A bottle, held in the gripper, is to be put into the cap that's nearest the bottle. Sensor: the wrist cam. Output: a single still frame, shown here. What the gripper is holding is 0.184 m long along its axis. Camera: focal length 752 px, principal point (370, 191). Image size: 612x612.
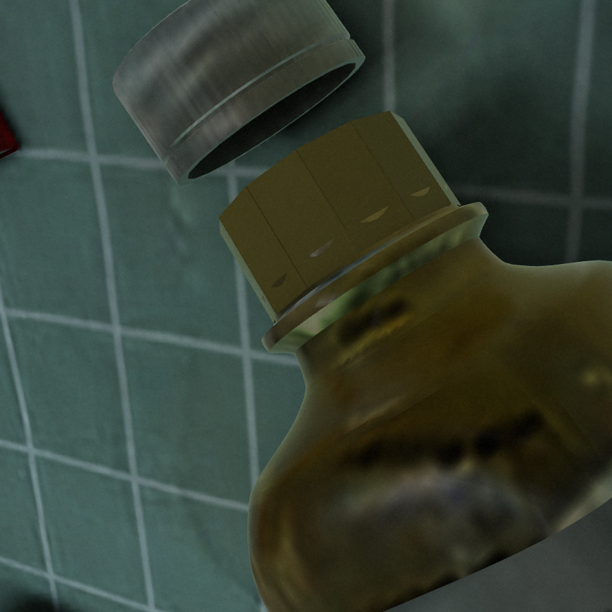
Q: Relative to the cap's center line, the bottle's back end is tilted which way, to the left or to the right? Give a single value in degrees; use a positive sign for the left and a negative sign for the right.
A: +3

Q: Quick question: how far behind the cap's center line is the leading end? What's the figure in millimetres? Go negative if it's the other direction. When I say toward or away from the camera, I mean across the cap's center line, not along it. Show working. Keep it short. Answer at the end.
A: Leading end at (312, 175), cap at (273, 121)
Gap along the axis ≈ 12.6 mm
Pushed straight in, it lands at (268, 112)
Its miss has a component of 9.8 px toward the viewer
Scale that way ≈ 0.71 px/mm
Offset = 9.8 / 0.71 = 13.8 mm
So: -13.8

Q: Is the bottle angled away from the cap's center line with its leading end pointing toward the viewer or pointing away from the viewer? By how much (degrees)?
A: Away, 12°
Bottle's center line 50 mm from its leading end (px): (479, 443)
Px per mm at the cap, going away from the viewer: 0.6
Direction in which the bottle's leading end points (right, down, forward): [-0.53, -0.83, 0.19]
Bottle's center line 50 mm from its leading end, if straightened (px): (481, 419)
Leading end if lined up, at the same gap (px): (312, 177)
